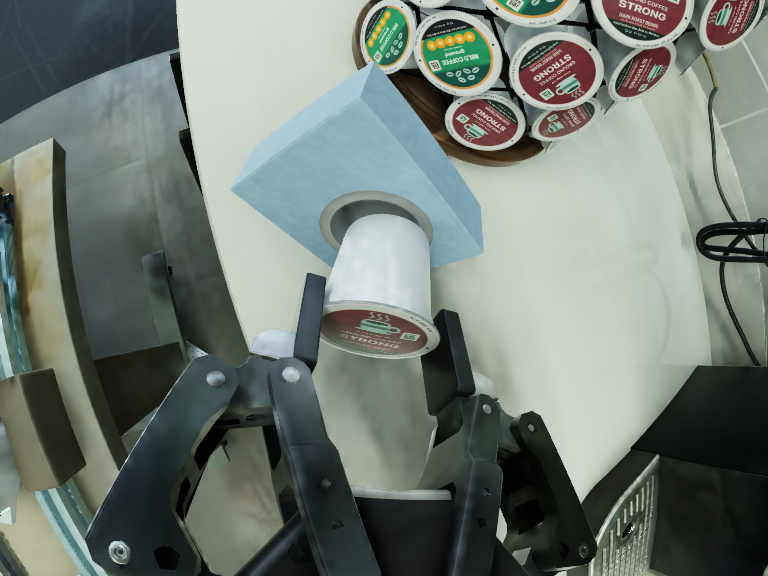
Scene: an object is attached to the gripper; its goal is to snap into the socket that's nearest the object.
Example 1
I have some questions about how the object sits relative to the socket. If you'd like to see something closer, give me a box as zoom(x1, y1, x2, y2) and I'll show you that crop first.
zoom(300, 210, 520, 430)
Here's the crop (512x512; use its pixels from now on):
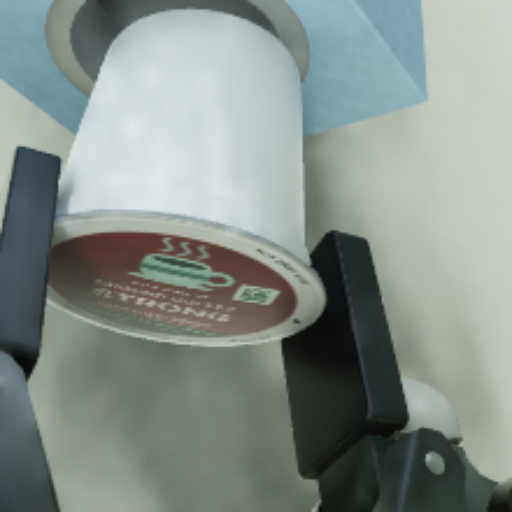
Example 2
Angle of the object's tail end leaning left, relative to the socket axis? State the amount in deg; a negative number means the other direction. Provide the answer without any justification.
1
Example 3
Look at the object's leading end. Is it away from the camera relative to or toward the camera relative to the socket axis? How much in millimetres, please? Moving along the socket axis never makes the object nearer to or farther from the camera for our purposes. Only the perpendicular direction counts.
2.7 mm away
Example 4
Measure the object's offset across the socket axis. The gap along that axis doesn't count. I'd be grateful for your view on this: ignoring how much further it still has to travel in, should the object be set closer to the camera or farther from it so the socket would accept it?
closer
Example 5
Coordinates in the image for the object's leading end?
(203,71)
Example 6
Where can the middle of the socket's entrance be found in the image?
(175,52)
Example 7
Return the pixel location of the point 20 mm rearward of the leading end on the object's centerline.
(187,161)
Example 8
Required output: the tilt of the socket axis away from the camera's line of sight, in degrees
51
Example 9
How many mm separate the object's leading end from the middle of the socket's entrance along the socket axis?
1.2 mm
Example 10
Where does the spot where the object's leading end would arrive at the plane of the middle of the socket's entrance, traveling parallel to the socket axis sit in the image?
(204,66)
